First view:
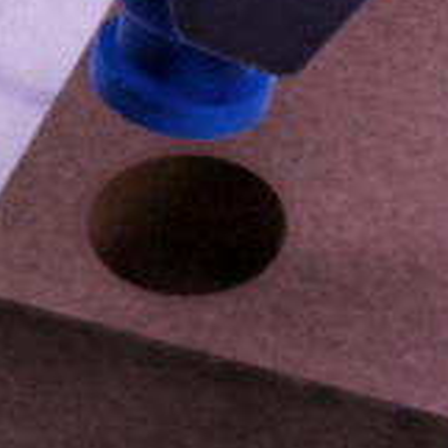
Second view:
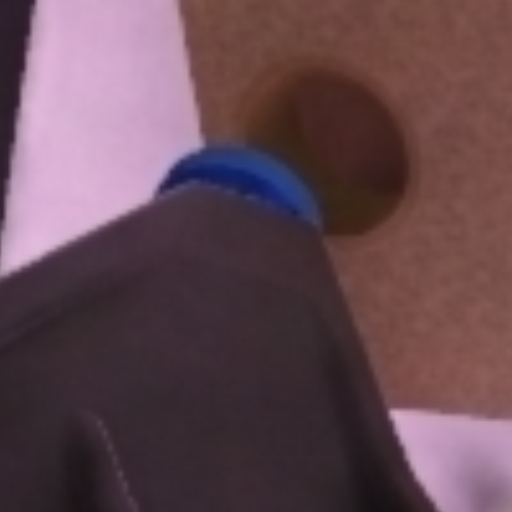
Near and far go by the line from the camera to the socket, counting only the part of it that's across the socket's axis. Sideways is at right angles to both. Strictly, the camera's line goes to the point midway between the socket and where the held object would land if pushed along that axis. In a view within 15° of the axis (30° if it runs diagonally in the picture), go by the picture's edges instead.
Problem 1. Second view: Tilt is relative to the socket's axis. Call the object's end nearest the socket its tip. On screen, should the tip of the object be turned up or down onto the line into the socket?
down

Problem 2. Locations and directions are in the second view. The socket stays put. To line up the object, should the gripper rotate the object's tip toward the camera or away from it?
Rotate the tip 3° toward the camera.
